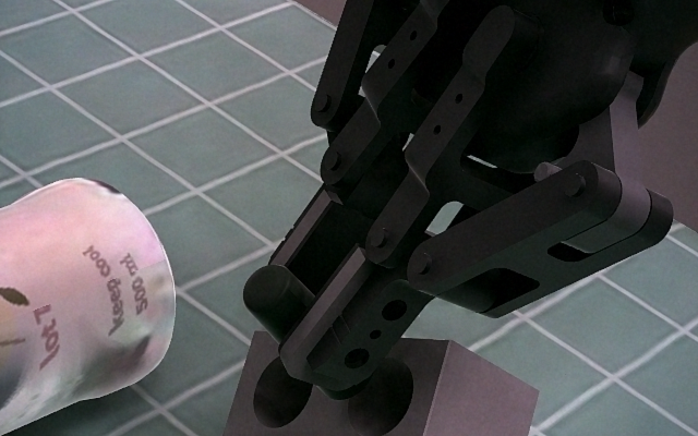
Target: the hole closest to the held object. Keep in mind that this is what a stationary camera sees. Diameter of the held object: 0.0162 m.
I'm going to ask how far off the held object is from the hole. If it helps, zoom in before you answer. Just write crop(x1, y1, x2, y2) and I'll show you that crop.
crop(150, 86, 500, 436)
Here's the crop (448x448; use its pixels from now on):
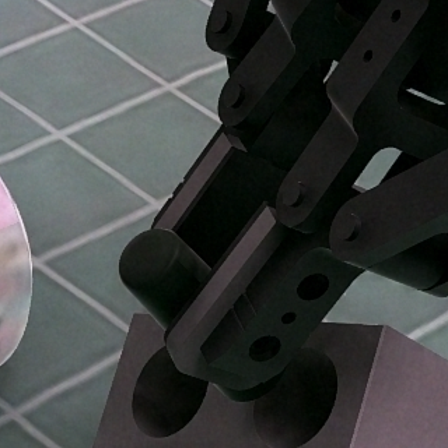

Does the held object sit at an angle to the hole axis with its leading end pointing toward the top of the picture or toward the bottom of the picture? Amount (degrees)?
Down, 13°

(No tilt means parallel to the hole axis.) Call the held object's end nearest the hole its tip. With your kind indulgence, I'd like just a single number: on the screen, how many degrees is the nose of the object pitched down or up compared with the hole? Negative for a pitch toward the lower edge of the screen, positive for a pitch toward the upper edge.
-13°

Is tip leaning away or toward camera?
away

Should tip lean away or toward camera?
toward

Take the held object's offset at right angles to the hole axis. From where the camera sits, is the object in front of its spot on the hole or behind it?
behind

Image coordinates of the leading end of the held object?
[252, 367]

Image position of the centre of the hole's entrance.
[294, 398]

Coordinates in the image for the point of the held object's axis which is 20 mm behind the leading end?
[203, 315]

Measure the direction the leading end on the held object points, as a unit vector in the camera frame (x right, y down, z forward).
[0.48, 0.56, 0.67]

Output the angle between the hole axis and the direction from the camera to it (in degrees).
46°

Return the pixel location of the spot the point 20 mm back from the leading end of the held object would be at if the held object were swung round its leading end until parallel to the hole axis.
[187, 332]

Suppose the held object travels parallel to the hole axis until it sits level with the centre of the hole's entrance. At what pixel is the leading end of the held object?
[271, 377]

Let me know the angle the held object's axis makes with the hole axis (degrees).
13°
